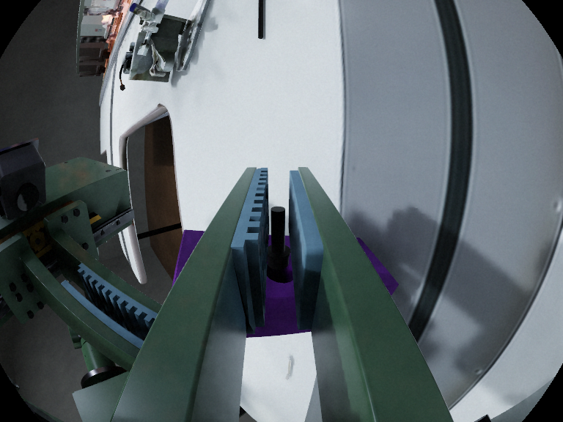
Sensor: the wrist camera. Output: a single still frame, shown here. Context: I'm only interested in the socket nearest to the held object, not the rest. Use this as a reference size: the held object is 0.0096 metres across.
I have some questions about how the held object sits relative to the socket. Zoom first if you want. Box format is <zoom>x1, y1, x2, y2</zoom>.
<zoom>230, 190, 340, 300</zoom>
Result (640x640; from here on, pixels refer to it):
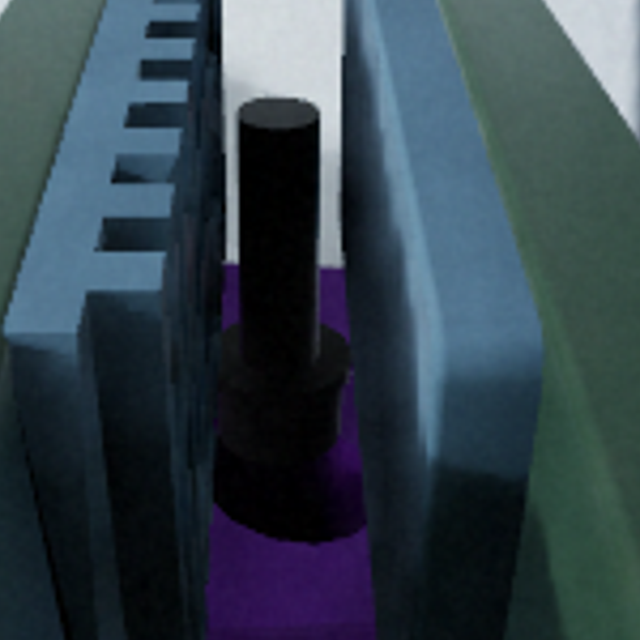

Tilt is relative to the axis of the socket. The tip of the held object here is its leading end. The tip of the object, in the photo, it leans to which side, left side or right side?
right

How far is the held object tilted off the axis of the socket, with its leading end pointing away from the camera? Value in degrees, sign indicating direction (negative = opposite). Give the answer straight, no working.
-1
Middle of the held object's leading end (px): (279, 427)
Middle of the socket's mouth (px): (291, 477)
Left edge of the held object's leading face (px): (218, 421)
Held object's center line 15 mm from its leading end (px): (278, 232)
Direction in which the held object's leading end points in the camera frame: [-0.01, 0.92, 0.40]
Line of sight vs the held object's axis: 53 deg
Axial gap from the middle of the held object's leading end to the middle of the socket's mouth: 4.3 mm
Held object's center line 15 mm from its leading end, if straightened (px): (328, 242)
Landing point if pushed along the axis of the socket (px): (266, 473)
